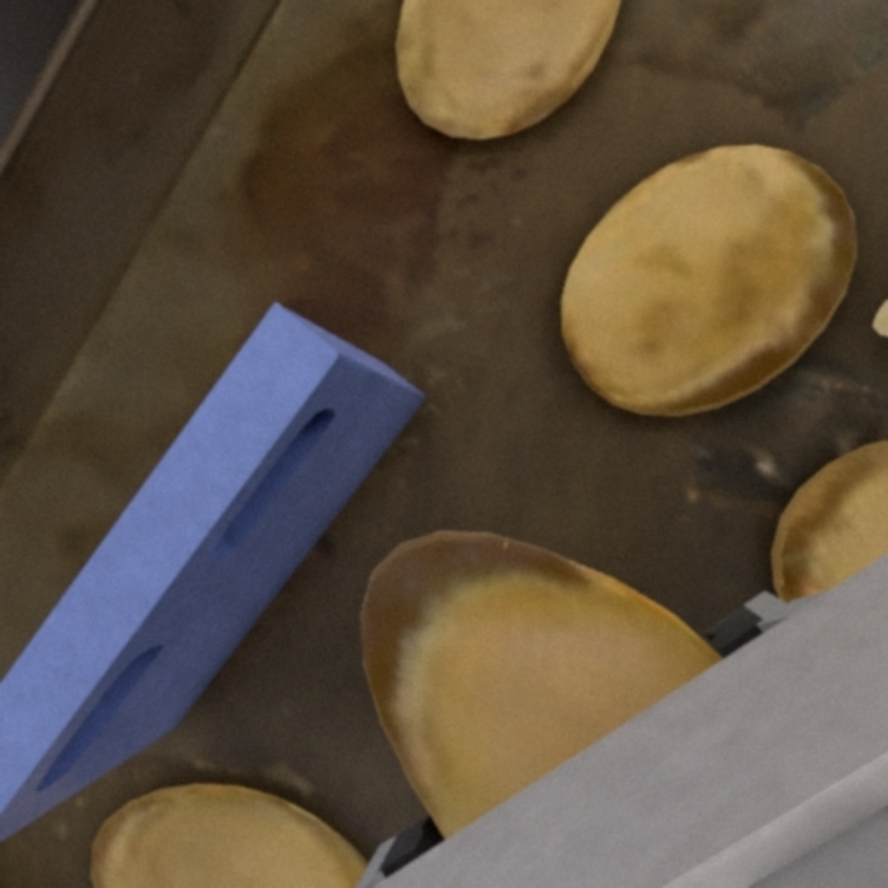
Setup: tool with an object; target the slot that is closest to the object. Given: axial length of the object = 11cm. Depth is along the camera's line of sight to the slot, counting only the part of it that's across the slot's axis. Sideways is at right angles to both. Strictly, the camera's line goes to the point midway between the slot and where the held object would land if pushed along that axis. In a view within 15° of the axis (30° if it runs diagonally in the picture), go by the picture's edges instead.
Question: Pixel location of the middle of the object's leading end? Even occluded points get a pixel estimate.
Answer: (386, 557)
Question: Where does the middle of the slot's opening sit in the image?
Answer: (272, 484)
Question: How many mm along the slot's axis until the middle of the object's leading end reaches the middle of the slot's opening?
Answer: 33.1 mm
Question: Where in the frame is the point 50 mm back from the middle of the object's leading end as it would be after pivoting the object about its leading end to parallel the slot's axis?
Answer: (574, 718)
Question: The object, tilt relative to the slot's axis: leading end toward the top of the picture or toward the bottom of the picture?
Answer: Up
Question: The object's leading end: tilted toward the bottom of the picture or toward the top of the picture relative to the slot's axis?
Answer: Up
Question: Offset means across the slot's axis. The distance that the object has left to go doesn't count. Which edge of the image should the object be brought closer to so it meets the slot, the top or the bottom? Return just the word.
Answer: bottom
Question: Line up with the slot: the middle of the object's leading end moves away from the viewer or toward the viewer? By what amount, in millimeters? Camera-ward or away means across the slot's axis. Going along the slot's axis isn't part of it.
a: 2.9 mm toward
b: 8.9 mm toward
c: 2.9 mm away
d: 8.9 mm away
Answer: d
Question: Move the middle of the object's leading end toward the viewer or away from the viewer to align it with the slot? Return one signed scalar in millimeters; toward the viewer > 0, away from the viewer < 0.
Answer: -8.9
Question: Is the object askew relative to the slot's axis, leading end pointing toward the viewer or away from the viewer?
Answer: Toward
